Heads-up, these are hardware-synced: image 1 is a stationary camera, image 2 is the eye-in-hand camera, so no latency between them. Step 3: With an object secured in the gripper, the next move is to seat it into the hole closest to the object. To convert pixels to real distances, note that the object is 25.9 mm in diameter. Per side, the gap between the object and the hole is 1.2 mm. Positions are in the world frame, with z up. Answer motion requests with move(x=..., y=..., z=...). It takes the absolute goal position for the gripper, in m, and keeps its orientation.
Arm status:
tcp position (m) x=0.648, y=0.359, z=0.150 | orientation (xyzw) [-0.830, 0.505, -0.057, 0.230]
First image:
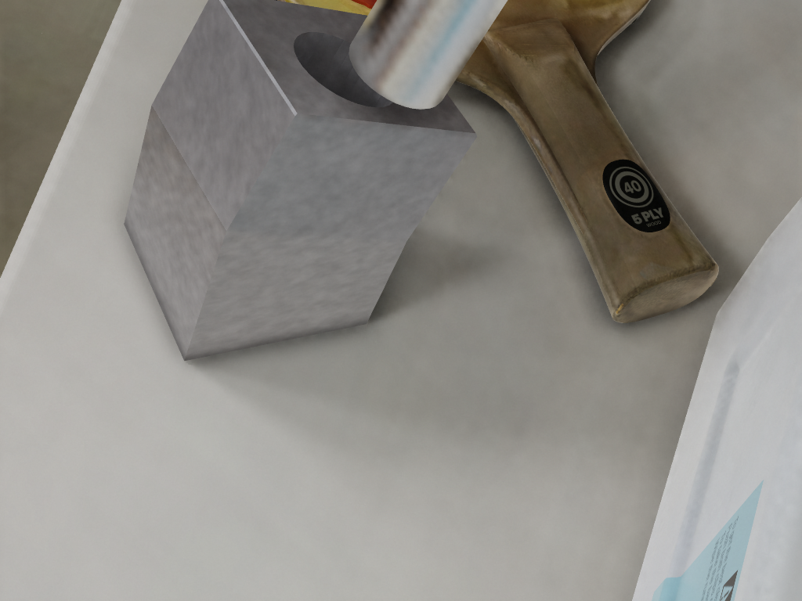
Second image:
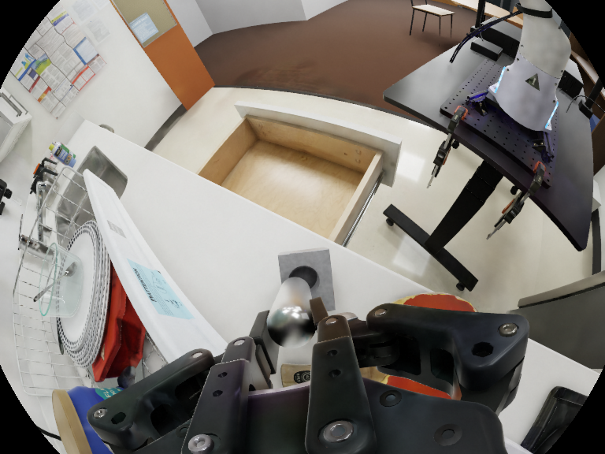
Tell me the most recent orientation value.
[-0.830, 0.505, -0.057, 0.230]
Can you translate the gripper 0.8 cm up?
move(x=0.648, y=0.359, z=0.158)
